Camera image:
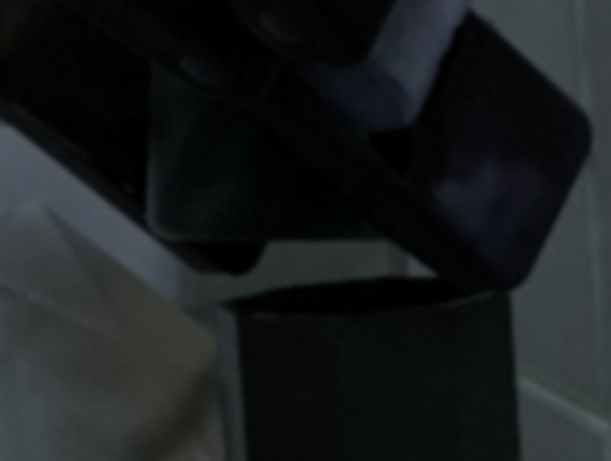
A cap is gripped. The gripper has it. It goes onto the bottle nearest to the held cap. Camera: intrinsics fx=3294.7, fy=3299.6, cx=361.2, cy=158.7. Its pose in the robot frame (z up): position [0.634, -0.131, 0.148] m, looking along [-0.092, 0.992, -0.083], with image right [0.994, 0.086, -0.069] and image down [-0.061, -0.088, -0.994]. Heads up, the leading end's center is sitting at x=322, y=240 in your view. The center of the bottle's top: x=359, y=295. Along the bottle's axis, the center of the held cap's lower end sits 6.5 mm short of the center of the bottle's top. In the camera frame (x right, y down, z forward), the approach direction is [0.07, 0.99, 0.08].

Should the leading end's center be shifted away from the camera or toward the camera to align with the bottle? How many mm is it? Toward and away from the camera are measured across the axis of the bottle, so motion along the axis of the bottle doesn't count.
Unclear from this view: somewhere between 2 mm toward and 8 mm away. I'd look again from closer, or from another side.
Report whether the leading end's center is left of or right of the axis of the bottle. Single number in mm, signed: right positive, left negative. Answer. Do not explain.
-3
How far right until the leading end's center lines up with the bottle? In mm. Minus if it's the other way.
3
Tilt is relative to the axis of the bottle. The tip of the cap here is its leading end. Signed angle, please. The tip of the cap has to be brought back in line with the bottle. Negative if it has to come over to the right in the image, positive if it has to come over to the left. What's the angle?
-4.9°
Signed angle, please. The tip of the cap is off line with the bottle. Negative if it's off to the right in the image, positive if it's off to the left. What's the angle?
4.9°
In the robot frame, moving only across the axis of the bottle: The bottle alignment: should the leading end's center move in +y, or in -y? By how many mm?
+y, 5 mm
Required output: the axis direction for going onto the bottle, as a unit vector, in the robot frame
[0.00, 0.00, -1.00]
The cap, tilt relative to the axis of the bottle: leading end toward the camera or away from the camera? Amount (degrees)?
Toward, 5.5°
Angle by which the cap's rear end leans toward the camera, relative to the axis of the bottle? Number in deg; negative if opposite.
-5.5
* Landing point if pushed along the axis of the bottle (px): x=326, y=302
